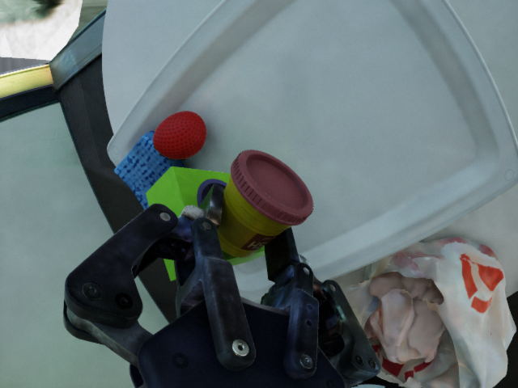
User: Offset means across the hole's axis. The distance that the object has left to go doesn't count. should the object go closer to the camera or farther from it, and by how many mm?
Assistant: farther from the camera, 15.3 mm
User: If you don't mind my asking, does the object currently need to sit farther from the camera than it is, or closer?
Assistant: farther
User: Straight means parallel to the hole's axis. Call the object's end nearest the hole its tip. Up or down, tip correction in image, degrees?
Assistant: Up 15°
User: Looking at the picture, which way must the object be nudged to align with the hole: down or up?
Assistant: Up
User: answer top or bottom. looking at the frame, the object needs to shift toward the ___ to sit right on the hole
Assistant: top
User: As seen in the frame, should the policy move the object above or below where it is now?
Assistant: Above
